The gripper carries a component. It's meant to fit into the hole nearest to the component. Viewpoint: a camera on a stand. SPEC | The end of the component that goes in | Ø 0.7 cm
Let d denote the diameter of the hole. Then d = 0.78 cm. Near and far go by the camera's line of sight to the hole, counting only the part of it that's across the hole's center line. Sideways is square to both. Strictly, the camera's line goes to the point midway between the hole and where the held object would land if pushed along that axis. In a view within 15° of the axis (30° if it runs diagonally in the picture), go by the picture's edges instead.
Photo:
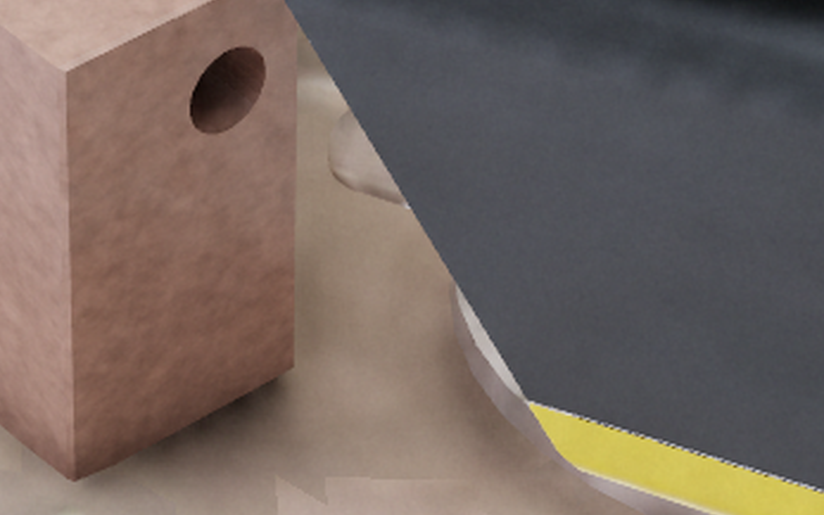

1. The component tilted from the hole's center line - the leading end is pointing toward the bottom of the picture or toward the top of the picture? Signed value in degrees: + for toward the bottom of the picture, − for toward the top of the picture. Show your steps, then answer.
Leading end at (357, 145)
10 mm back along its center line: (448, 174)
If it were straight, that would be at (441, 207)
The difference has a component of 30.5 px toward the top of the picture
At about 12.96 px/mm, that's 30.5 / 12.96 = 2.4 mm
Its back end leans asin(2.4 / 10) = 14° that way, so its leading end points toward the bottom of the picture
Answer: 14

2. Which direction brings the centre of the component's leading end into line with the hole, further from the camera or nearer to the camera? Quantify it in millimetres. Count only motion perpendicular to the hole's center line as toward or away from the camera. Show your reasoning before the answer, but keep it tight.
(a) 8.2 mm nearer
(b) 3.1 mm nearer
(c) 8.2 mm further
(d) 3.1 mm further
Leading end at (357, 145), hole at (227, 90)
Gap along the axis ≈ 7.1 mm
Pushed straight in, it lands at (298, 101)
Its miss has a component of 63.5 px further from the camera
Scale that way ≈ 7.7 px/mm
Offset = 63.5 / 7.7 = 8.2 mm
Answer: a

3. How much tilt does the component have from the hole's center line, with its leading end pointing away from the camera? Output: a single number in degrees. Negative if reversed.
8

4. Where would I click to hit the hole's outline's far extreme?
(252, 108)

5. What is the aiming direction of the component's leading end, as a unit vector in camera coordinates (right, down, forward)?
[-0.70, -0.26, 0.66]

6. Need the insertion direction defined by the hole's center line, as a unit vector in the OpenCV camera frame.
[-0.65, -0.51, 0.56]

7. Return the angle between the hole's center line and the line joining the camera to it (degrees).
53
